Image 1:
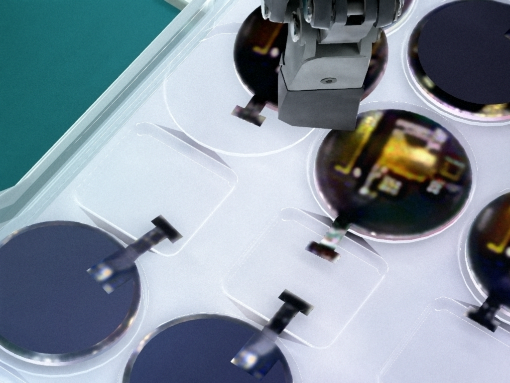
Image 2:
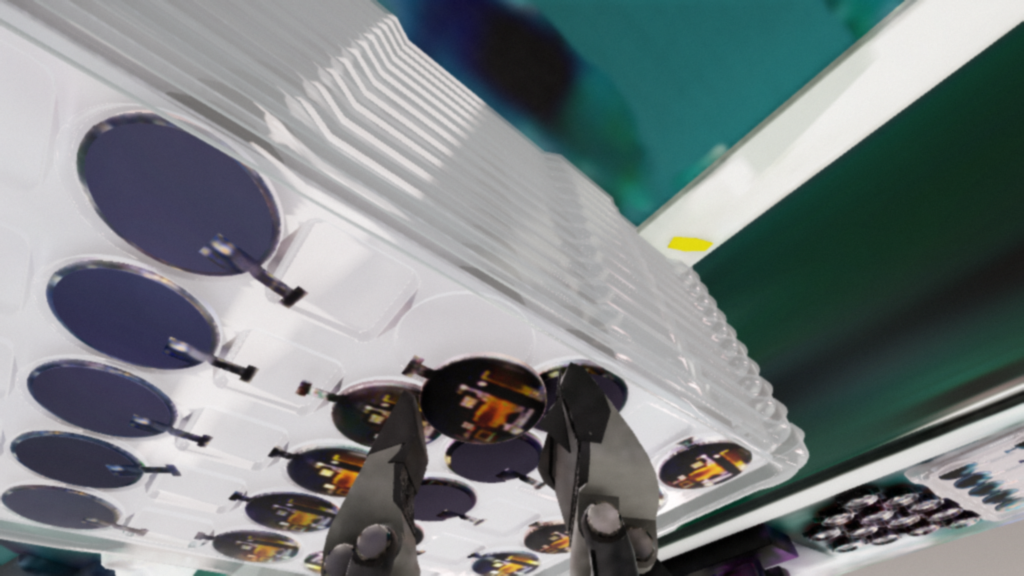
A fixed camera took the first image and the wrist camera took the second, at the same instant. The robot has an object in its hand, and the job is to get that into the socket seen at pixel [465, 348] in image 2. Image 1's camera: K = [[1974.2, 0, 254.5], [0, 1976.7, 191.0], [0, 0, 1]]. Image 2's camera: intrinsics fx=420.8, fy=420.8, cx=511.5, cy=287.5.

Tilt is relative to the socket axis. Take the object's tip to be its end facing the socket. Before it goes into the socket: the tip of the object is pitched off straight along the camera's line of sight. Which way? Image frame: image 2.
Away from the lens
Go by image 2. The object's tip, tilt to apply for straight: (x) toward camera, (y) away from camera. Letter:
x
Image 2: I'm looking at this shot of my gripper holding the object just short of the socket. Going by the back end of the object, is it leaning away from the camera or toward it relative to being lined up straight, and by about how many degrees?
Toward the camera, 5°
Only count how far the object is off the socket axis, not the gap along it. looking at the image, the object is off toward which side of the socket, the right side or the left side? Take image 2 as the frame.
the right side
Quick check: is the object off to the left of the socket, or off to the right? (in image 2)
It's off to the right.
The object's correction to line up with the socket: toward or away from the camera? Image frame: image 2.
Toward
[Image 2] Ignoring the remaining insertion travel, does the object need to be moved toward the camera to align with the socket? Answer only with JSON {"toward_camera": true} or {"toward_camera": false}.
{"toward_camera": true}
